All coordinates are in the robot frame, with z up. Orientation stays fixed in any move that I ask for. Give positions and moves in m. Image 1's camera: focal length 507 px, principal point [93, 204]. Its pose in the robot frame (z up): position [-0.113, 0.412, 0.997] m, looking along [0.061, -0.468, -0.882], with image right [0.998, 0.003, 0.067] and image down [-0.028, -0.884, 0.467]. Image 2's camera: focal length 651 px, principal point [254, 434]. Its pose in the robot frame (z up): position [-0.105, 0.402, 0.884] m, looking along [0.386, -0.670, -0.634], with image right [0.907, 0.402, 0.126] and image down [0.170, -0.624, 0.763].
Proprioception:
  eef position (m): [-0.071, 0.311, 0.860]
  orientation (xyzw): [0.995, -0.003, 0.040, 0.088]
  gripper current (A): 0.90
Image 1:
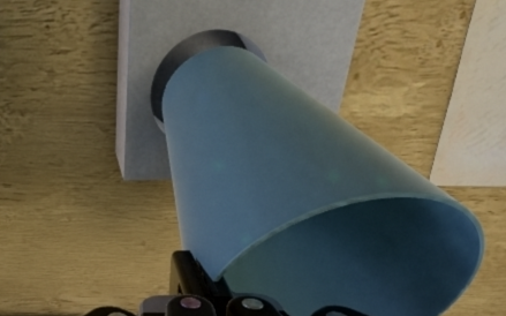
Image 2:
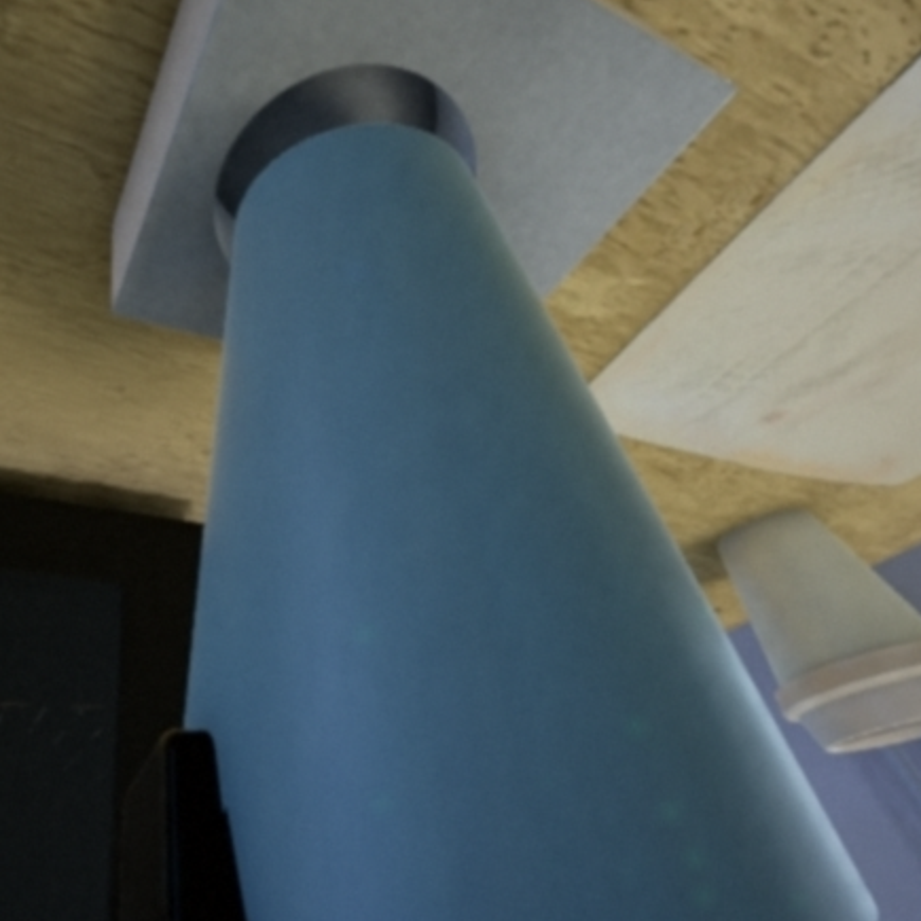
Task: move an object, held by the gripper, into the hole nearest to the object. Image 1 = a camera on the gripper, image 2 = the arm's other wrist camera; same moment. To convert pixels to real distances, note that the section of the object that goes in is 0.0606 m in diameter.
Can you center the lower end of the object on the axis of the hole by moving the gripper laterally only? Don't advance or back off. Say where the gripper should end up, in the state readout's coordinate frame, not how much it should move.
[-0.071, 0.311, 0.860]
